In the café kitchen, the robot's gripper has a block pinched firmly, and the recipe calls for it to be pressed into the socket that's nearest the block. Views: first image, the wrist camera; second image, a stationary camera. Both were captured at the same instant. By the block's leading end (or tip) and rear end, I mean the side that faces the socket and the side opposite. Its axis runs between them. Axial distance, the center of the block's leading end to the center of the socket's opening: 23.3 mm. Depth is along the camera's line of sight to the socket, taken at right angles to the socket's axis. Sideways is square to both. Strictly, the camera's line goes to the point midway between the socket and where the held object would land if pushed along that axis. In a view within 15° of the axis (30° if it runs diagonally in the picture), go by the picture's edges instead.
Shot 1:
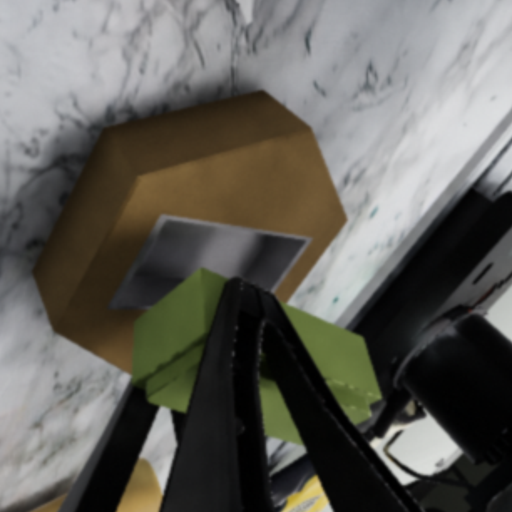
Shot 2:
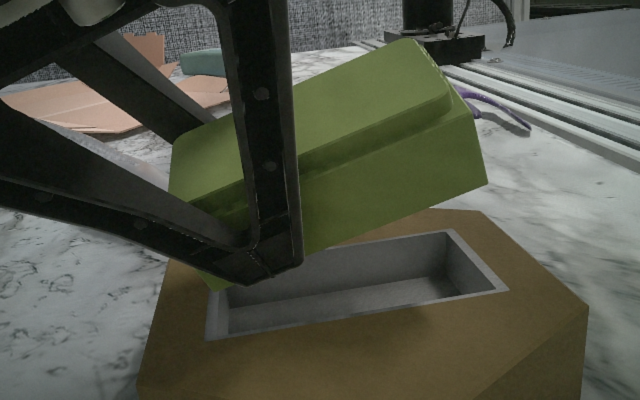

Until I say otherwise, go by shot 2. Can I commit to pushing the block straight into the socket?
Not yet. Swing the block's rear end 16° to the right and 20° away from the viewer, pivoting on its leading end. Twist it 4° anticlockwise, as seen from its rear end. Shift the block 1.1 mm to the right and 2.2 mm away from the viewer. Then push it straight in.
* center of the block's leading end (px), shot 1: (252, 329)
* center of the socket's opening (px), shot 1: (219, 270)
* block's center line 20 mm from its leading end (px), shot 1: (261, 396)
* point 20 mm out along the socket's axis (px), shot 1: (252, 315)
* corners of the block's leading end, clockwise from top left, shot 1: (133, 321), (201, 265), (363, 336), (290, 376)
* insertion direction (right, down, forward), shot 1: [-0.45, -0.55, 0.71]
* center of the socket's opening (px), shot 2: (346, 276)
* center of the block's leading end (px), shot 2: (334, 194)
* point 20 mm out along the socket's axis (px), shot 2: (339, 203)
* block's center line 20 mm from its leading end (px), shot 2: (301, 129)
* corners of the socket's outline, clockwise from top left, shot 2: (220, 266), (445, 231), (497, 289), (216, 336)
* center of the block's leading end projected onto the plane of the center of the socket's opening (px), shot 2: (342, 281)
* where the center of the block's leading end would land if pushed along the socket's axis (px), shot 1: (213, 274)
